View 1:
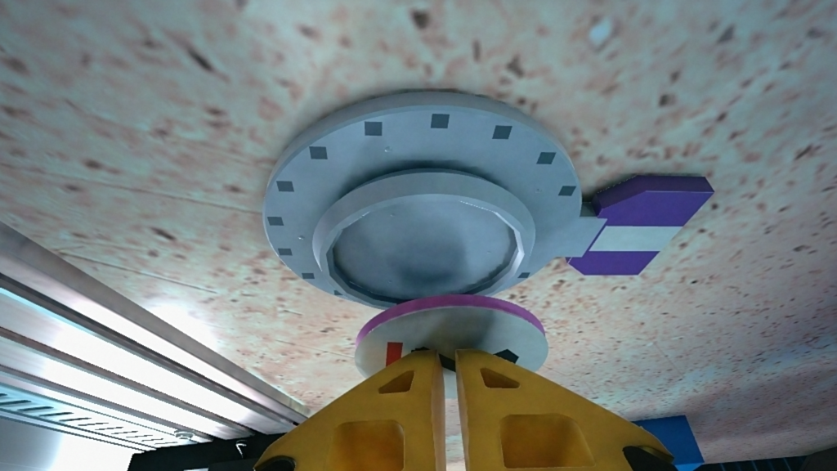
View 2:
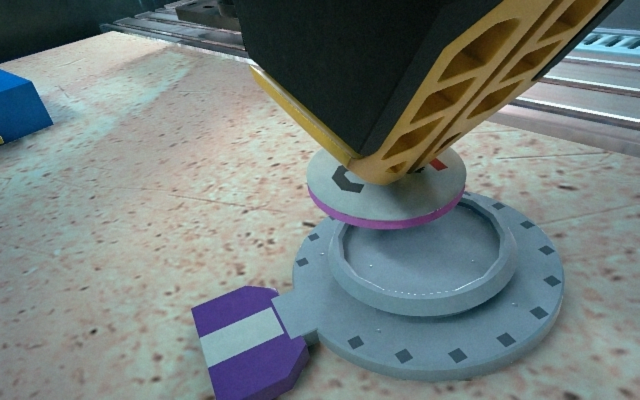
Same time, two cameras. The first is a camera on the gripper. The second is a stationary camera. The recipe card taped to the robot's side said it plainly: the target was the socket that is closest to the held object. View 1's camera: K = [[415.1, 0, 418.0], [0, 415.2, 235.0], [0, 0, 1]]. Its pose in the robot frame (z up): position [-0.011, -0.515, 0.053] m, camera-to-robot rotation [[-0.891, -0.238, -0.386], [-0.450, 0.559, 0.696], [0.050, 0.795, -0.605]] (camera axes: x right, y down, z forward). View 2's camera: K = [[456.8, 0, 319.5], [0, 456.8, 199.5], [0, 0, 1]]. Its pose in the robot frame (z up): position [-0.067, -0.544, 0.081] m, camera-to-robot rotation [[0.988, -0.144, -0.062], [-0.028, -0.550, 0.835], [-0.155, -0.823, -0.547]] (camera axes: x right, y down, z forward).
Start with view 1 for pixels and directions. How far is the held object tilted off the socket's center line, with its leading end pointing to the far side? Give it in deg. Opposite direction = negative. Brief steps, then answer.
If it were straight, the held object would be seen about 68° from end-on
It's seen about 62° from end-on
Its tail end leans 68 - 62 = 6° to the near side, so its leading end points to the far side
Answer: +6
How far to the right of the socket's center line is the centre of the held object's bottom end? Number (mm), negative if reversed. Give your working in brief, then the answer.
Leading end at [449, 346], socket at [425, 264]
Gap along the axis ≈ 16.3 mm
Pushed straight in, it lands at [443, 281]
Its miss has a component of 16.1 px right
Scale that way ≈ 4.34 px/mm
Offset = 16.1 / 4.34 = 3.7 mm
Answer: +3.7
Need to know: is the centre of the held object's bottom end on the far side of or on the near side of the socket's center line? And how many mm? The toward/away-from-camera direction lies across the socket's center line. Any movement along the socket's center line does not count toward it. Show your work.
View 1: leading end at [449, 346], socket at [425, 264]
View 2: leading end at [384, 178], socket at [418, 235]
Let g be the gap along the axis, d the offset away from view 1's camera, and s the offset to the right in view 1
s ≈ 3.7 mm
In view 1 it looks 17.8 mm out along the axis: 0.84 g + 0.55 d - 0.01 s = 17.8
In view 2 it looks -7.9 mm across the axis (right is positive): -0.66 d - 0.75 s = -7.9
Solving: g = 16.2 mm, d = 7.8 mm
Answer: far side, 7.8 mm
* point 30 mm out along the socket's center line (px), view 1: [435, 404]
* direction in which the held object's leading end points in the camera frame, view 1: [-0.02, -0.73, 0.68]
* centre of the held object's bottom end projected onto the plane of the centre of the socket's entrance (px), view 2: [389, 228]
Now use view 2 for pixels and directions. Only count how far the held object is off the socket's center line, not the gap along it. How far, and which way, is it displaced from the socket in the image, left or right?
7.8 mm left
